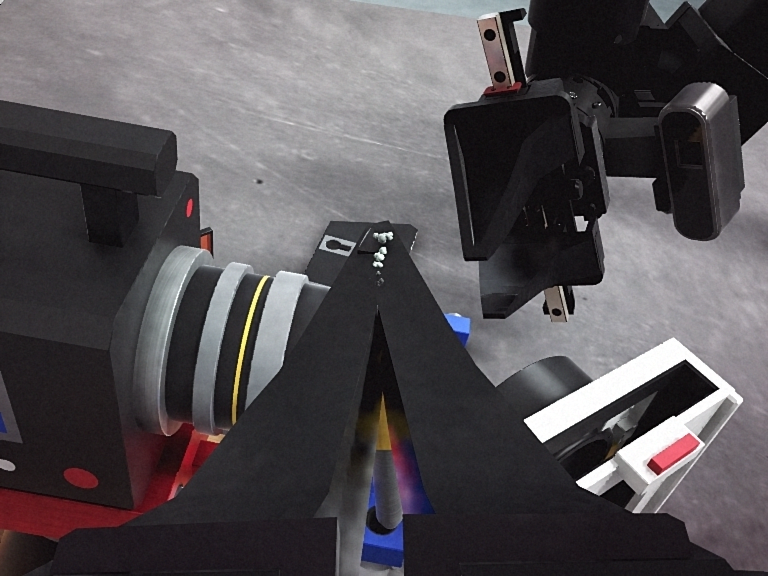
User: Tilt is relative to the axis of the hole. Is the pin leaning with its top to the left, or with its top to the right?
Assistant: Top to the left
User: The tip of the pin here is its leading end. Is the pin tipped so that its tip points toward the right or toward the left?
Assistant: Its tip points toward the right.
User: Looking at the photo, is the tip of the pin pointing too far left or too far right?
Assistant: It's pointing too far right.
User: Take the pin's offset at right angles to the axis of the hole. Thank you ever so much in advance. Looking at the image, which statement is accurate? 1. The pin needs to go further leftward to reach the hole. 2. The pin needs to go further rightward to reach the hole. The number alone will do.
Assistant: 1
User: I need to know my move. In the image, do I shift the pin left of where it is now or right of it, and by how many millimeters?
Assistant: Left of it, 2.4 mm
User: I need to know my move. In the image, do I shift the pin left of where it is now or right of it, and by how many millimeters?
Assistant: Left of it, 2.4 mm
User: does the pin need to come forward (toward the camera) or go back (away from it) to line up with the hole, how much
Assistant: back, 7.0 mm
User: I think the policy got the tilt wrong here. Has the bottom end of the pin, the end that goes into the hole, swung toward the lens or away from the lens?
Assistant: away
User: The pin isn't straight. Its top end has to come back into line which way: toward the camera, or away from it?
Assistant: away
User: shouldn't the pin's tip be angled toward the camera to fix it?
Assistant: yes
